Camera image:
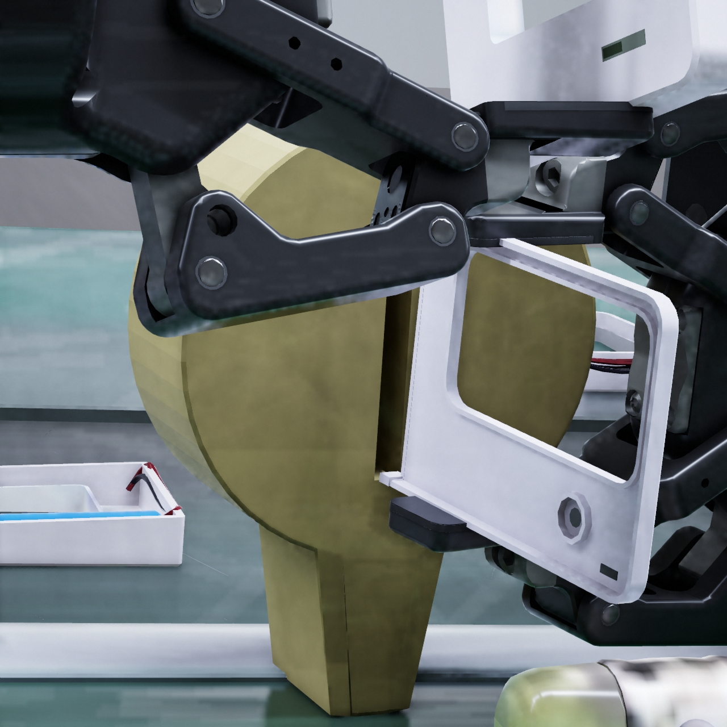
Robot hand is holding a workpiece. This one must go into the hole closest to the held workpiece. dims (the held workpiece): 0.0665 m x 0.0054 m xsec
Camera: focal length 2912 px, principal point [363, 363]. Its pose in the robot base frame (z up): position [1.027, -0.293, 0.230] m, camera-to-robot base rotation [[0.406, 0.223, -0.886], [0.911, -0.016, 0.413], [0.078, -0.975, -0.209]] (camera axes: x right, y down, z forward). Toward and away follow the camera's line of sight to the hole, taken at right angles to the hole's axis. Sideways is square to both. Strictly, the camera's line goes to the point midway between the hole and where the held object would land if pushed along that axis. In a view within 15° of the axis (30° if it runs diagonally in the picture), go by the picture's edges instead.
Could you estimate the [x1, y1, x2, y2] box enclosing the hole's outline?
[374, 198, 418, 480]
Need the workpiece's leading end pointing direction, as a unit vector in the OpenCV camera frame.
[-0.52, -0.24, 0.82]
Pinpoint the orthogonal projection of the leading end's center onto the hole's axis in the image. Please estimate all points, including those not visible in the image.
[401, 343]
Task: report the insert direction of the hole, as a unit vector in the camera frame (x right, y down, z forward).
[-0.41, -0.22, 0.89]
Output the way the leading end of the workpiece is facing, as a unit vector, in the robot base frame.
[-0.99, -0.13, 0.03]
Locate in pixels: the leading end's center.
[402, 344]
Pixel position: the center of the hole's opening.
[396, 340]
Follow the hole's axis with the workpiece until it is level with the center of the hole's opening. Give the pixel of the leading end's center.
[396, 341]
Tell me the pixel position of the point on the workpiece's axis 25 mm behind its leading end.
[460, 370]
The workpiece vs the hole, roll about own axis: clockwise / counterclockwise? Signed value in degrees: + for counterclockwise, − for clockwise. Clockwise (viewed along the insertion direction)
-1
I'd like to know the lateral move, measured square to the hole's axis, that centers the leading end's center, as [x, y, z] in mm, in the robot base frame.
[0.0, -0.2, 0.1]
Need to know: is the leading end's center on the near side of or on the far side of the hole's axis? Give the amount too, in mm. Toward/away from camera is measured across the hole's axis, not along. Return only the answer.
far side, 0.3 mm
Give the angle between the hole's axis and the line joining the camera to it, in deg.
28 deg
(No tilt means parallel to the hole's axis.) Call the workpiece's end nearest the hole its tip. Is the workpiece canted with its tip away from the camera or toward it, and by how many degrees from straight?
Tip toward the camera, 7°
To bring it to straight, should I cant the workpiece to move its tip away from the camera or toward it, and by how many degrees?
Tip away from the camera, 7°
